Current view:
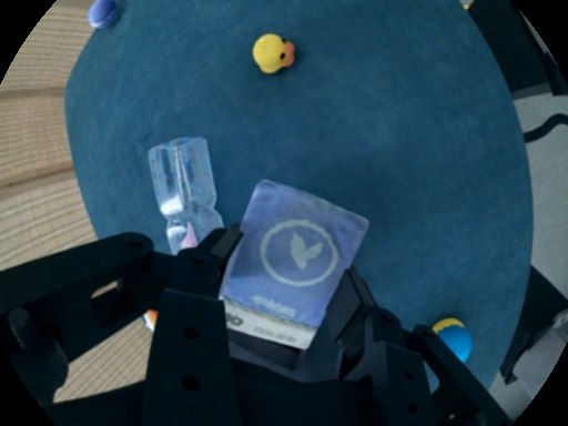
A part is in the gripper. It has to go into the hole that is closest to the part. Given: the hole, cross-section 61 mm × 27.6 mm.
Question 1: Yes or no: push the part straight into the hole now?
No. Tilt the part's tail end 15.8° toward the camera, pivoting on its leading end. Roll it 13.7° clockwise, as seen from its tail end. Then guide it straight in.

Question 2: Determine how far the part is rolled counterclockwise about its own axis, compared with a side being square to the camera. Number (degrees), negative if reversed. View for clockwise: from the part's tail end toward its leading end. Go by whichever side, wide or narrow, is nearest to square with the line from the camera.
9.4
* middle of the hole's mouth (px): (257, 333)
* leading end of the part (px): (259, 327)
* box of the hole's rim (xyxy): [207, 298, 309, 369]
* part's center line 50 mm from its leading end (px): (293, 248)
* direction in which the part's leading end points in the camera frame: [-0.36, 0.93, 0.10]
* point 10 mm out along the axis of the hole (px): (261, 324)
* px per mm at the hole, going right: 1.7
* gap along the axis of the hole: 0.007 m
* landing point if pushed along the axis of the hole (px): (256, 334)
